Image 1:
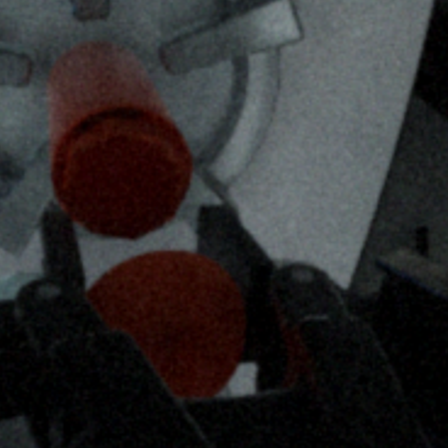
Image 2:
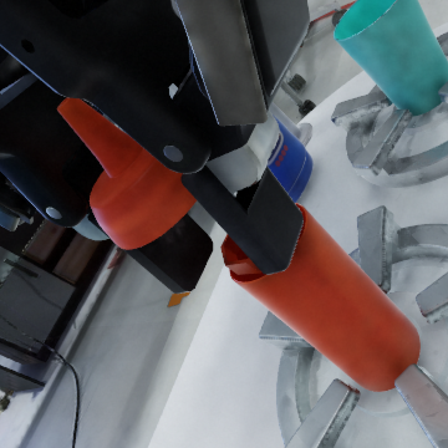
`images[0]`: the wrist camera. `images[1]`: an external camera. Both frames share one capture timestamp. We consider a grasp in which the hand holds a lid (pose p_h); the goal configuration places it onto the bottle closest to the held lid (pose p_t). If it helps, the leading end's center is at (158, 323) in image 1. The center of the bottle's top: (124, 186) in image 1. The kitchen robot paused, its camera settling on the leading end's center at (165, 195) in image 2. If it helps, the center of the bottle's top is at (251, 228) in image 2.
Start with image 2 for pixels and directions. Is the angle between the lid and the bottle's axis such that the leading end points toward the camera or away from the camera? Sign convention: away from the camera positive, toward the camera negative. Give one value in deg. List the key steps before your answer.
If it were straight, the lid would be seen about 73° from end-on
It's seen about 69° from end-on
Its rear end leans 73 - 69 = 4° toward the camera, so its leading end points away from the camera
Final answer: 4
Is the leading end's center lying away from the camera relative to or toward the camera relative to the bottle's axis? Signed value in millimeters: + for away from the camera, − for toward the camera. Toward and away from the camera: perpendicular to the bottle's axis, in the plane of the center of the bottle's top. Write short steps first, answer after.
Image 2: leading end at (165, 195), bottle at (251, 228)
Image 1: leading end at (158, 323), bottle at (124, 186)
Let g be the gap along the axis, d the offset away from image 2's camera, and s the offset downward in image 2
s ≈ 7.8 mm
In image 2 it looks 23.2 mm out along the axis: 0.89 g + 0.46 d - 0.01 s = 23.2
In image 1 it looks 28.3 mm out along the axis: 0.44 g - 0.67 d + 0.6 s = 28.3
Solving: g = 33.1 mm, d = -13.5 mm
Final answer: -13.5
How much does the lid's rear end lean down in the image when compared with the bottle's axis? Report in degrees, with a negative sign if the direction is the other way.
-3
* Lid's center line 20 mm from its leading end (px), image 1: (179, 389)
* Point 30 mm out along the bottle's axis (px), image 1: (134, 254)
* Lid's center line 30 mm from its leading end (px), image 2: (68, 113)
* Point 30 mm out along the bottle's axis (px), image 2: (181, 172)
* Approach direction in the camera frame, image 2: [0.65, 0.56, 0.51]
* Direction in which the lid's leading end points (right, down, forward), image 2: [0.58, 0.58, 0.57]
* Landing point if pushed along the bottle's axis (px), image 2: (252, 260)
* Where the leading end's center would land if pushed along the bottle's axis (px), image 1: (145, 240)
